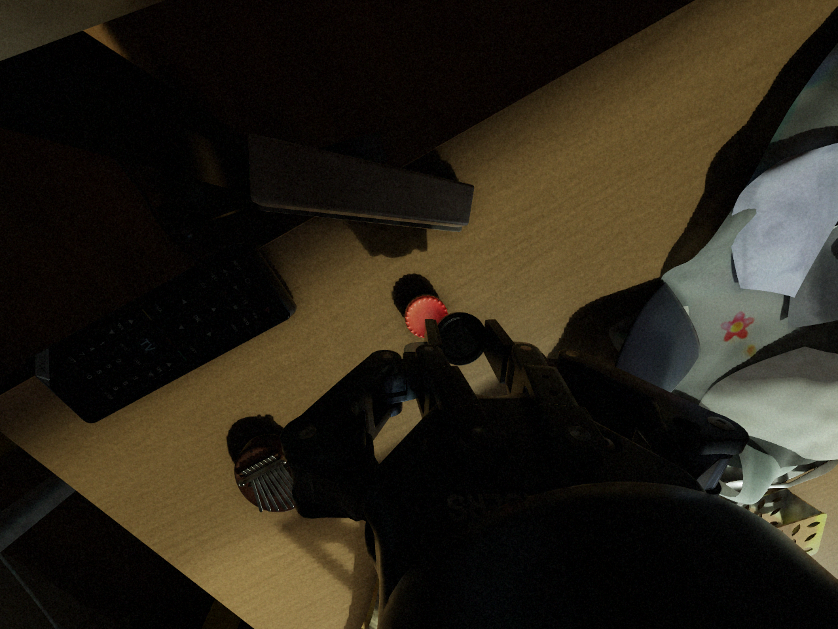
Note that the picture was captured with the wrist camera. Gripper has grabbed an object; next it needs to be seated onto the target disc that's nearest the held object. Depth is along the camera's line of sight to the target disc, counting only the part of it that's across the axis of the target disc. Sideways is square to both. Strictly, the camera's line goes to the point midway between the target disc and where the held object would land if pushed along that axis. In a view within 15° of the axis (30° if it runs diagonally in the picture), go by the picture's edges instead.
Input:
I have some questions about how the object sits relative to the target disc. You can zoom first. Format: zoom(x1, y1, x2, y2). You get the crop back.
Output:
zoom(370, 250, 510, 390)
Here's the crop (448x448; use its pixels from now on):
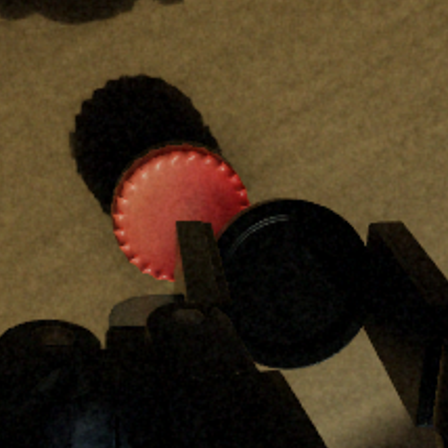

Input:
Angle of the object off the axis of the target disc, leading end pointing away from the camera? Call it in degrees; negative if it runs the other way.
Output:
+13.0

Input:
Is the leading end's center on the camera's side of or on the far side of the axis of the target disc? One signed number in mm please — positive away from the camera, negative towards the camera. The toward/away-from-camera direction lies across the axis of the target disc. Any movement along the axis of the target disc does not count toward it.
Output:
+9.4

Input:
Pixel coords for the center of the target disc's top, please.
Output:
(182, 217)

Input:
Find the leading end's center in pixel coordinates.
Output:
(283, 280)

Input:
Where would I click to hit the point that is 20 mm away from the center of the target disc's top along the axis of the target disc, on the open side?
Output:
(194, 246)

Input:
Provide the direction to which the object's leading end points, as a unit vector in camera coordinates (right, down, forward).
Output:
[-0.04, -0.06, 1.00]

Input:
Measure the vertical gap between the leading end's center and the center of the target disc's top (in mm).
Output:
34.2 mm

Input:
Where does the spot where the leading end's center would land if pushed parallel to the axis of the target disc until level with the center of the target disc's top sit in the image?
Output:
(248, 225)

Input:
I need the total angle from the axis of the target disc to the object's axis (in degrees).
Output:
13.4°
